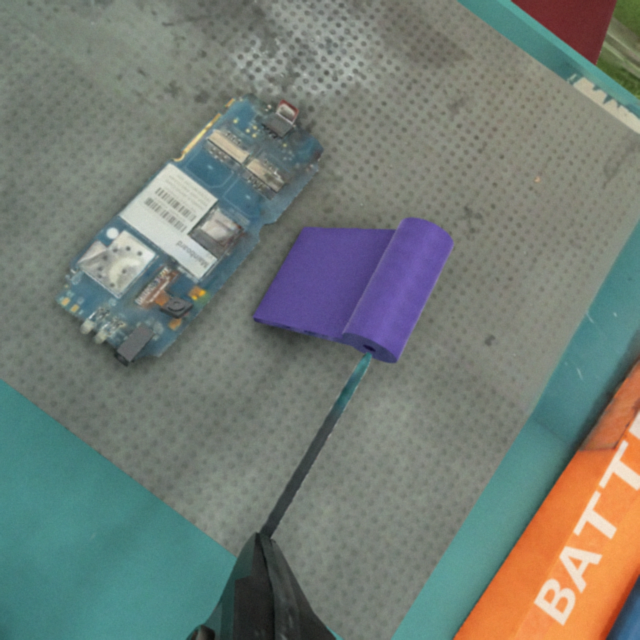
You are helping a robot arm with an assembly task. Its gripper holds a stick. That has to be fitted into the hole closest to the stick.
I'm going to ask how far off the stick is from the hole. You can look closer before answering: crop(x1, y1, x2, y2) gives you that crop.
crop(290, 310, 430, 450)
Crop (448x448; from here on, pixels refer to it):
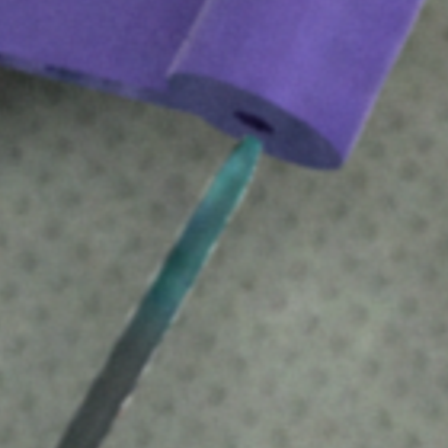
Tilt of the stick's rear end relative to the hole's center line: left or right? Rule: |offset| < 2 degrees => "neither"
left
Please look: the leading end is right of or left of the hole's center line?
right
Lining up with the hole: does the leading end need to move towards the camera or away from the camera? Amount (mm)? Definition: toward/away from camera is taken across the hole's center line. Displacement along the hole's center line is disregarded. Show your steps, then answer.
Leading end at (253, 140), hole at (254, 122)
Gap along the axis ≈ 2.6 mm
Pushed straight in, it lands at (265, 117)
Its miss has a component of 9.9 px towards the camera
Scale that way ≈ 2.61 px/mm
Offset = 9.9 / 2.61 = 3.8 mm
Answer: 3.8 mm away
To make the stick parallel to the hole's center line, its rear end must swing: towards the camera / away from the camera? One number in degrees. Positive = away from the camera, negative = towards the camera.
5
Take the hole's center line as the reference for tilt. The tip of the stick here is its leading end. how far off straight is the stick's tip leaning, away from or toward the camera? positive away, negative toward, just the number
+5°
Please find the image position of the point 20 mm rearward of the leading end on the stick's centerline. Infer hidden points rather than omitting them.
(152, 316)
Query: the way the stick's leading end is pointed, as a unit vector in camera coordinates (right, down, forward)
[0.50, -0.80, 0.33]
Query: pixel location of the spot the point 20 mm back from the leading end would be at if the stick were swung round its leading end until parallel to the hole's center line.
(160, 325)
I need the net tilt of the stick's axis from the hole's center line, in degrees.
5
